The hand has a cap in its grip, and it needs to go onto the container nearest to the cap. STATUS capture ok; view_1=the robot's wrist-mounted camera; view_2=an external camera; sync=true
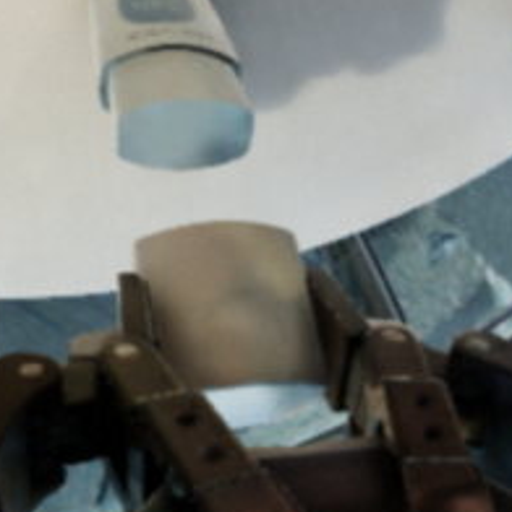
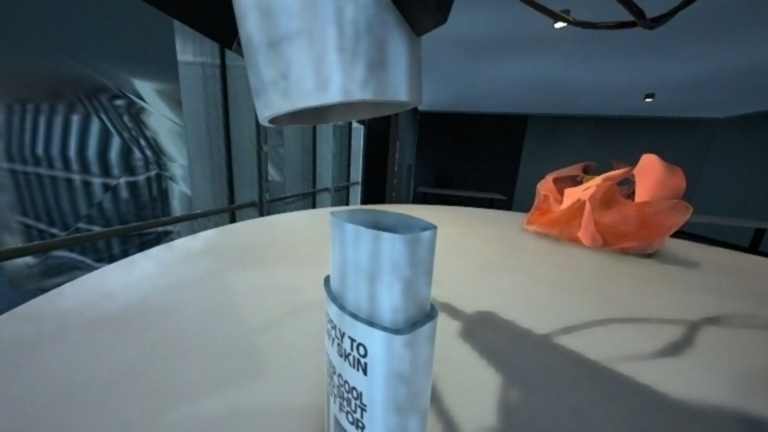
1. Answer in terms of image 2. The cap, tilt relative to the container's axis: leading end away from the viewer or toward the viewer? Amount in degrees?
4° away
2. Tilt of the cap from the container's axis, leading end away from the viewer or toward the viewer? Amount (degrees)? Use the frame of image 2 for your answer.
4° away
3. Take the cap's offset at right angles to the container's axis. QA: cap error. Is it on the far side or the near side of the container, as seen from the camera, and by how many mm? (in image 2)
Near side, 15.3 mm
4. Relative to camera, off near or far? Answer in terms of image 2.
Near
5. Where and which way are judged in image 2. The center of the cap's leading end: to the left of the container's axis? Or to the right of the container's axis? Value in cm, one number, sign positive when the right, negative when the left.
-1.32
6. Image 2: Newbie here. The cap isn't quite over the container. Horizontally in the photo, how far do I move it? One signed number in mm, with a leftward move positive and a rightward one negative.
-13.2 mm
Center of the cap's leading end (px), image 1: x=213, y=253
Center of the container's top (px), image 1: x=185, y=136
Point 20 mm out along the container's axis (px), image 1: x=198, y=181
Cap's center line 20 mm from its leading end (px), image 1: x=223, y=317
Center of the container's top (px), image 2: x=378, y=217
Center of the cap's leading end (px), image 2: x=332, y=118
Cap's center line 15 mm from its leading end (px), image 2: x=321, y=45
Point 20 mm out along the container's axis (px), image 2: x=380, y=154
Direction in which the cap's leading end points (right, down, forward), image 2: [0.09, 0.95, 0.29]
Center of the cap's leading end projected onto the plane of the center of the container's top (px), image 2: x=332, y=229
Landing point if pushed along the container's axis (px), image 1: x=196, y=188
